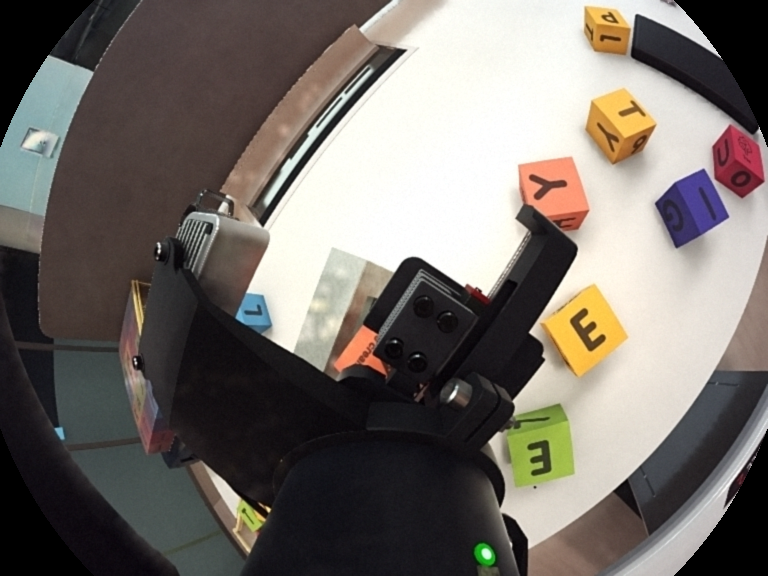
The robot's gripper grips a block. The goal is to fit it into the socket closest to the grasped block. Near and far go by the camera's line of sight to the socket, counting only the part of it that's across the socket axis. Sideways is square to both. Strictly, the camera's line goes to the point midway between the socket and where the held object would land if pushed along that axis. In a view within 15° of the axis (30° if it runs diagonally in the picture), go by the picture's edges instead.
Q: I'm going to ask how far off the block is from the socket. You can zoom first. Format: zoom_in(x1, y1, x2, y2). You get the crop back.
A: zoom_in(280, 220, 450, 390)
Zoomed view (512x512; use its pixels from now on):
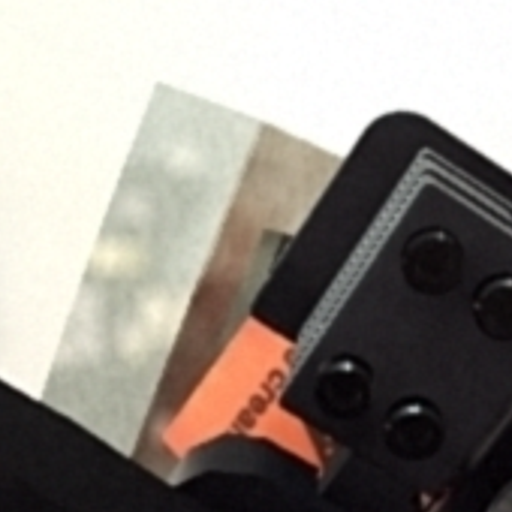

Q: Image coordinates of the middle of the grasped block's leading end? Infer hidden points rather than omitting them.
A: [293, 353]

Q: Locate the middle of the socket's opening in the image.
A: [276, 334]

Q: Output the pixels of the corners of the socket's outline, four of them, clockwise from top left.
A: [263, 228], [355, 249], [286, 416], [182, 434]

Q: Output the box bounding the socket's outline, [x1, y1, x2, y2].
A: [182, 228, 355, 434]

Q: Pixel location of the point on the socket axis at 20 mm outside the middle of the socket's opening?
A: [345, 370]

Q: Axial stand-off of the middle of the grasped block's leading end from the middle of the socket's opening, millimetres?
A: 15.6 mm

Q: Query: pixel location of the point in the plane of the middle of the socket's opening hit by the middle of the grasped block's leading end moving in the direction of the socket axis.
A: [236, 323]

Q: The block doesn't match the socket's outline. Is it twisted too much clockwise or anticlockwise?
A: clockwise

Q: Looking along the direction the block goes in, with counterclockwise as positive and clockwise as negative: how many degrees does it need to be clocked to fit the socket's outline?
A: 5°

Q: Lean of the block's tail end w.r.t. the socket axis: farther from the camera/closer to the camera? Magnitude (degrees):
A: closer, 2 degrees

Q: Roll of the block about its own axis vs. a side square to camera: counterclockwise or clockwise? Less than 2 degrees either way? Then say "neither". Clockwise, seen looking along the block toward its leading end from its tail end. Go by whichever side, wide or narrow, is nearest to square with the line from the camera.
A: counterclockwise

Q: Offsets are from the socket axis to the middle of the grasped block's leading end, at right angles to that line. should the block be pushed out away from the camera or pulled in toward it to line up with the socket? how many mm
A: pushed out away from the camera, 21.1 mm

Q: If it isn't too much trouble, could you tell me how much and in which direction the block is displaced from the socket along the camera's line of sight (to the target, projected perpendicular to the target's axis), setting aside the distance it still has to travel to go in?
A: 21.1 mm toward the camera
